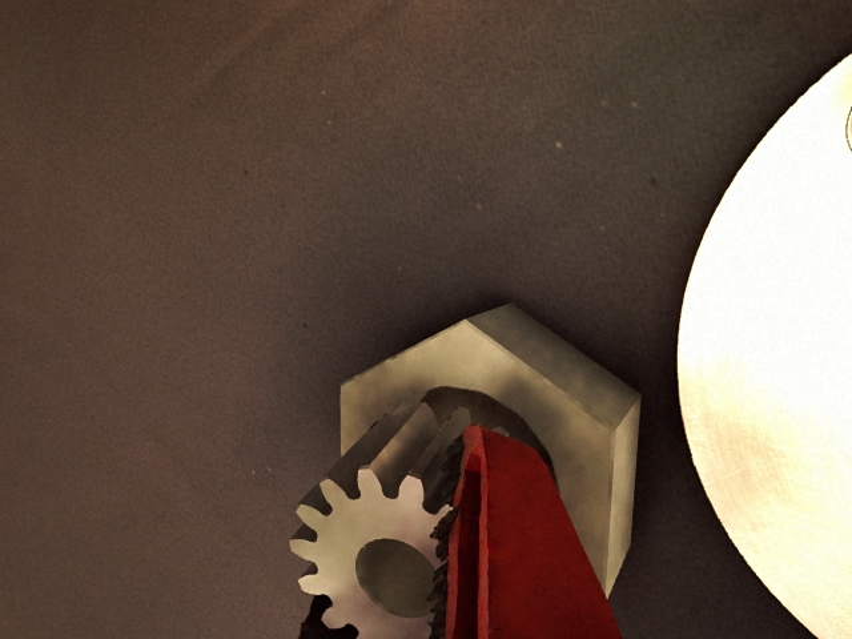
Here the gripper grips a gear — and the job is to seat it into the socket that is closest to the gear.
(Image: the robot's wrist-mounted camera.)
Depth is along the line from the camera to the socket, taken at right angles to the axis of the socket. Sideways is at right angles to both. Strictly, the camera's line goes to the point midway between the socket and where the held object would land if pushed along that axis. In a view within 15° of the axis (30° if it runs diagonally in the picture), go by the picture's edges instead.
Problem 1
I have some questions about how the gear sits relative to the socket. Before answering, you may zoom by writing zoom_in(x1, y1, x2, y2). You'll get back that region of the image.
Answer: zoom_in(310, 300, 640, 630)
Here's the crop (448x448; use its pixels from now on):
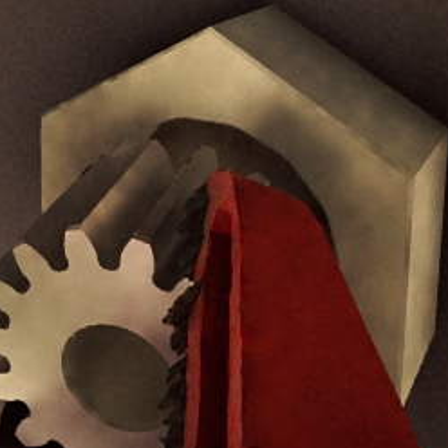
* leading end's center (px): [185, 267]
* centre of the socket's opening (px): [203, 254]
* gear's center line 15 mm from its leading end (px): [148, 328]
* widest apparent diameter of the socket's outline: 285 px
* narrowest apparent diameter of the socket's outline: 232 px
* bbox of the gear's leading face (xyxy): [59, 138, 325, 386]
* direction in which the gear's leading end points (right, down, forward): [0.36, -0.30, 0.88]
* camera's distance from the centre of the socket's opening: 14.0 cm
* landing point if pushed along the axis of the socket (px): [201, 253]
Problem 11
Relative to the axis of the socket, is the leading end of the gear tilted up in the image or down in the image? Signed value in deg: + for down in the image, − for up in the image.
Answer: -11
